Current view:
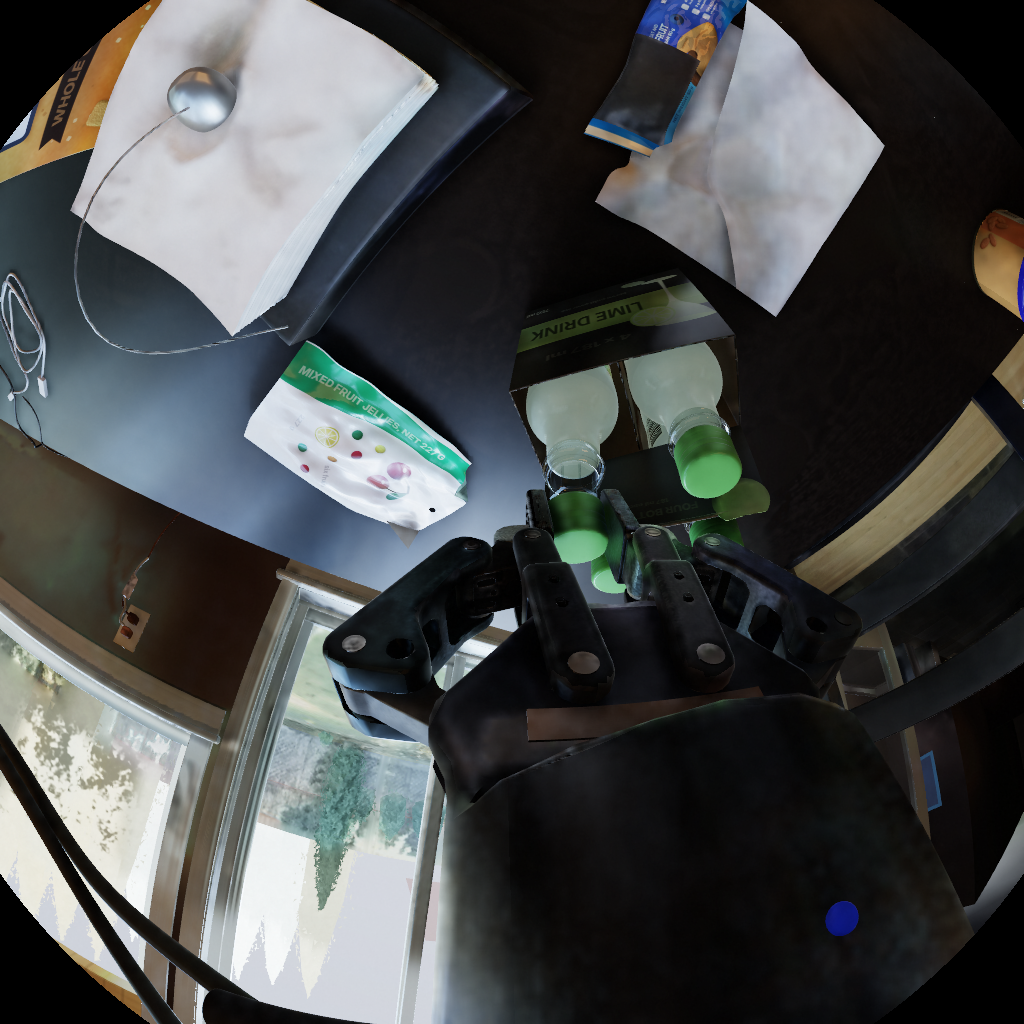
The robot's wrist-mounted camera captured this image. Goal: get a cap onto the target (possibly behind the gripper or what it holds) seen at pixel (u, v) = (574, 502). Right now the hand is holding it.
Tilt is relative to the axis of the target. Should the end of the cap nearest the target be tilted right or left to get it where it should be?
right
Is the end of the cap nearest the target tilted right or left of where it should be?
left
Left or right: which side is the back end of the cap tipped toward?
Right
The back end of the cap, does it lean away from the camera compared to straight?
Yes
